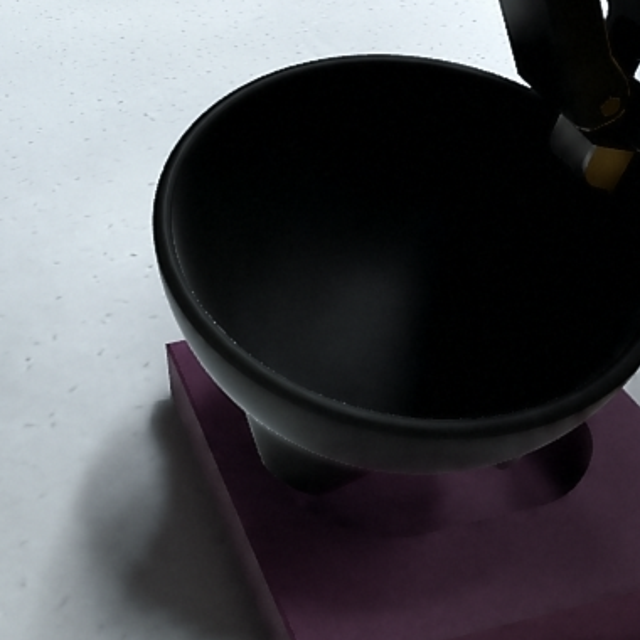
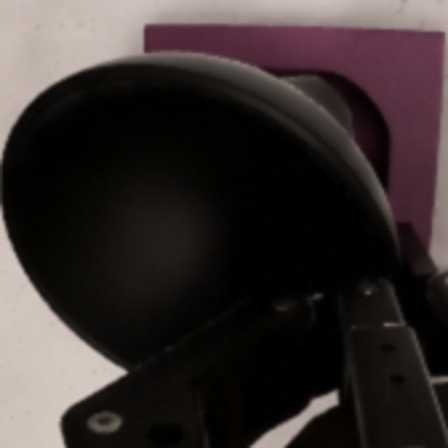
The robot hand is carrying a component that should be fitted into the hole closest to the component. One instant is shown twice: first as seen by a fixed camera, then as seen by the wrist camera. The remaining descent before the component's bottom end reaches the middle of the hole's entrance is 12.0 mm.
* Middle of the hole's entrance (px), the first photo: (412, 416)
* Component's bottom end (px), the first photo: (371, 370)
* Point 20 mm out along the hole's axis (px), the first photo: (414, 358)
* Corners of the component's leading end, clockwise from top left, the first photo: (214, 285), (455, 254), (549, 465), (273, 506)
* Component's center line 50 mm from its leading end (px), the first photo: (400, 251)
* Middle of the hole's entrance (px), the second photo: (277, 178)
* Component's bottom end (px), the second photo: (245, 161)
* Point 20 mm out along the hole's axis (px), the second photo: (260, 192)
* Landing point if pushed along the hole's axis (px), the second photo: (256, 154)
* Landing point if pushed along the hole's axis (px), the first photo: (371, 403)
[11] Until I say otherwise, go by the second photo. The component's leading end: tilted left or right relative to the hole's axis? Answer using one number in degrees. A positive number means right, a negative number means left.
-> -1
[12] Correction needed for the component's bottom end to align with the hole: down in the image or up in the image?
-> Down
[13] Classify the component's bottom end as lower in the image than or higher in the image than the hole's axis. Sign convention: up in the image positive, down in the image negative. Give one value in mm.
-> 8.9
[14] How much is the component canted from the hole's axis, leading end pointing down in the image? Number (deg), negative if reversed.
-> -18
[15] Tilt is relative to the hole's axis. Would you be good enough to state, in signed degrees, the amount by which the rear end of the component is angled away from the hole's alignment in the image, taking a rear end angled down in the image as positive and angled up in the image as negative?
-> +18°
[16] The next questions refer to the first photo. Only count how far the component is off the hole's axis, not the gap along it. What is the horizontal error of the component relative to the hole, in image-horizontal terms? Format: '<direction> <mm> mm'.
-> left 11.2 mm
